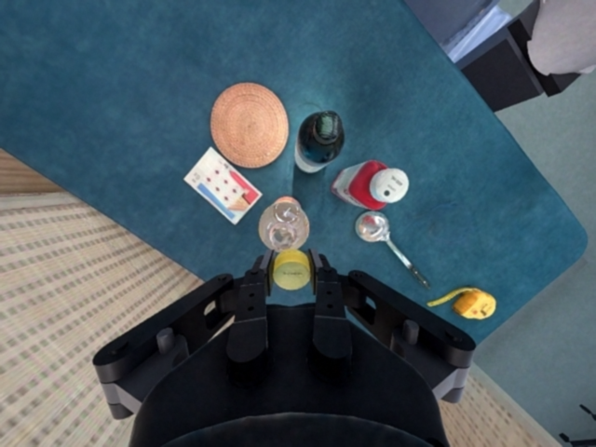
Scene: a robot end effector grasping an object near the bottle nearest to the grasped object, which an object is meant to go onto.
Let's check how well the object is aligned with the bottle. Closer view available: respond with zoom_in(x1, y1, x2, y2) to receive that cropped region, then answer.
zoom_in(250, 210, 350, 310)
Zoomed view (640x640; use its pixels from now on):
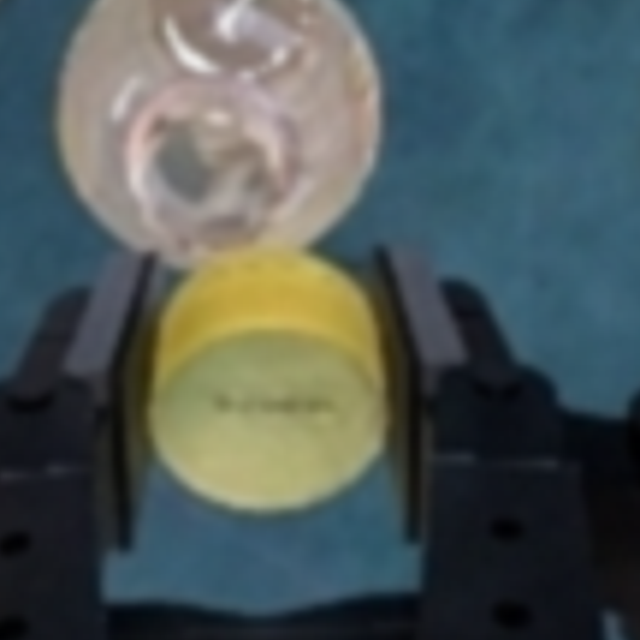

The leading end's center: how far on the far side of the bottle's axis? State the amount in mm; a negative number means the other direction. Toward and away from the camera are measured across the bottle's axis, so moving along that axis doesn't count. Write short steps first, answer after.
Leading end at (268, 338), bottle at (208, 184)
Gap along the axis ≈ 31.2 mm
Pushed straight on, it lands at (268, 258)
Its miss has a component of 70.4 px farther from the camera
Scale that way ≈ 5.78 px/mm
Offset = 70.4 / 5.78 = 12.2 mm
Final answer: 12.2

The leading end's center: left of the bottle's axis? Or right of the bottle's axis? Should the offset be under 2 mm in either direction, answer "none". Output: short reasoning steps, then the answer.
Leading end at (268, 338), bottle at (208, 184)
Gap along the axis ≈ 31.2 mm
Pushed straight on, it lands at (268, 258)
Its miss has a component of 64.7 px right
Scale that way ≈ 6.01 px/mm
Offset = 64.7 / 6.01 = 10.8 mm
Final answer: right

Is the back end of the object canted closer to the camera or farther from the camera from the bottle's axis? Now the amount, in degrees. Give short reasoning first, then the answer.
Leading end at (268, 338)
10 mm back along its center line: (268, 387)
If it were straight, that would be at (268, 371)
The difference has a component of 16.5 px farther from the camera
At about 7.1 px/mm, that's 16.5 / 7.1 = 2.3 mm
Its back end leans asin(2.3 / 10) = 13° that way, so its leading end points closer to the camera
Final answer: farther, 13°
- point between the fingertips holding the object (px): (268, 332)
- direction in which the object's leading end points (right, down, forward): [-0.04, -0.43, 0.90]
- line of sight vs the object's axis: 38°
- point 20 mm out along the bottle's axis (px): (201, 224)
